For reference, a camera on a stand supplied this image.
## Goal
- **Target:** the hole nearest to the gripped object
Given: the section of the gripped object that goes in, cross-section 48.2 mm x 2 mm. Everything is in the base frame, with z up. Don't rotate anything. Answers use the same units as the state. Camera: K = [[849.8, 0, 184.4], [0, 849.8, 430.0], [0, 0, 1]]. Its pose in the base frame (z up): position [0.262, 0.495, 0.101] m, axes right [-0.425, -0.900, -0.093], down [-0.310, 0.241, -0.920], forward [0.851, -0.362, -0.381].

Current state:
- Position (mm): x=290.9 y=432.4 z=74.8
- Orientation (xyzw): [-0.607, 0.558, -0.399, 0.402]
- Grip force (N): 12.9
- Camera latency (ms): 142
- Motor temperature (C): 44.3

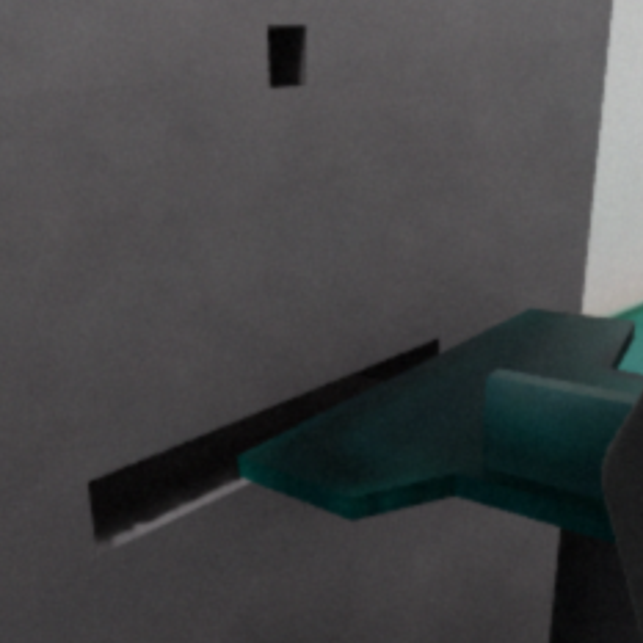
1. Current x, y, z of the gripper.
x=290.9 y=432.4 z=74.8
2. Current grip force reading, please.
12.9 N
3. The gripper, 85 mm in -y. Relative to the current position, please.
x=0.0 y=-85.0 z=0.0
